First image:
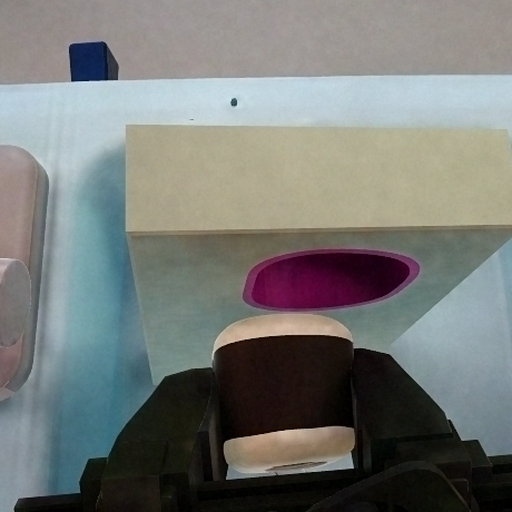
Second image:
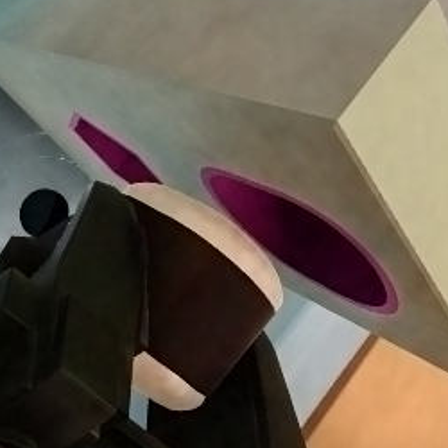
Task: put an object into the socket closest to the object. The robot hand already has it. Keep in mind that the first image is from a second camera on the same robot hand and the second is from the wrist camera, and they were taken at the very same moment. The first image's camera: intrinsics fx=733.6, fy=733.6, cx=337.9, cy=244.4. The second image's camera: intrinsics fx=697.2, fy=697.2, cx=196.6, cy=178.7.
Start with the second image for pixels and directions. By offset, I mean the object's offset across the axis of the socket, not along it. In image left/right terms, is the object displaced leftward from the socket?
Yes
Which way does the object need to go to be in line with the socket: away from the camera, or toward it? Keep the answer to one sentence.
It needs to go away from the camera.
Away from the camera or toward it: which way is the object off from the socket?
toward
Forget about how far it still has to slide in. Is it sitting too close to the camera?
Yes
